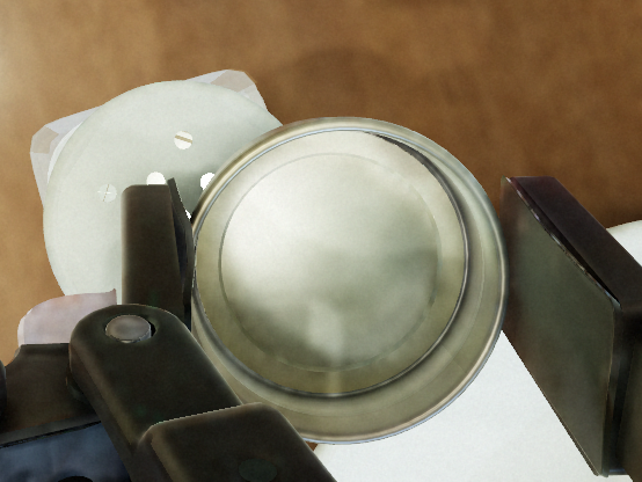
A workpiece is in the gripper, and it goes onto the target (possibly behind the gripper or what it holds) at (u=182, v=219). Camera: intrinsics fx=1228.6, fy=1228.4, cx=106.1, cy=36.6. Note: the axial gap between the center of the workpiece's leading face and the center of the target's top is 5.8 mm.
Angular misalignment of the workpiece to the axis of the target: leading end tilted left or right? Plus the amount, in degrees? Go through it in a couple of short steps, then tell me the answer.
Leading end at [328, 260]
10 mm back along its center line: [342, 281]
If it were straight, that would be at [341, 266]
The difference has a component of 0.6 px right
At about 7.6 px/mm, that's 0.6 / 7.6 = 0.1 mm
Its back end leans asin(0.1 / 10) = 1° that way, so its leading end points left
=> 1 degree left
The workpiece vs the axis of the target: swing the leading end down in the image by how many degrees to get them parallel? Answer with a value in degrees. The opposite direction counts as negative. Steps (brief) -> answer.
Leading end at [328, 260]
10 mm back along its center line: [342, 281]
If it were straight, that would be at [341, 266]
The difference has a component of 15.3 px down in the image
At about 7.71 px/mm, that's 15.3 / 7.71 = 2.0 mm
Its back end leans asin(2.0 / 10) = 12° that way, so its leading end points up in the image
=> +12
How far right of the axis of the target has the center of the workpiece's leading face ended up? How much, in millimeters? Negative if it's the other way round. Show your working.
Leading end at [328, 260], target at [182, 219]
Gap along the axis ≈ 5.8 mm
Pushed straight on, it lands at [320, 256]
Its miss has a component of 138.2 px right
Scale that way ≈ 6.91 px/mm
Offset = 138.2 / 6.91 = 20.0 mm
=> +20.0
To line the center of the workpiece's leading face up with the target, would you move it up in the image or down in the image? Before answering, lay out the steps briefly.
Leading end at [328, 260], target at [182, 219]
Gap along the axis ≈ 5.8 mm
Pushed straight on, it lands at [320, 256]
Its miss has a component of 37.1 px down in the image
Scale that way ≈ 6.99 px/mm
Offset = 37.1 / 6.99 = 5.3 mm
=> Up
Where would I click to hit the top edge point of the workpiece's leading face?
[331, 115]
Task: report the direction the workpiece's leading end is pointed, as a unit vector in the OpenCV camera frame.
[-0.01, -0.10, 0.99]
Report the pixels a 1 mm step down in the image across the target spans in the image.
7.0
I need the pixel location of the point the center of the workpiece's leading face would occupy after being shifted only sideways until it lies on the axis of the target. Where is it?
[184, 221]
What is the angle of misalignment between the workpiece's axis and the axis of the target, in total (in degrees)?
11
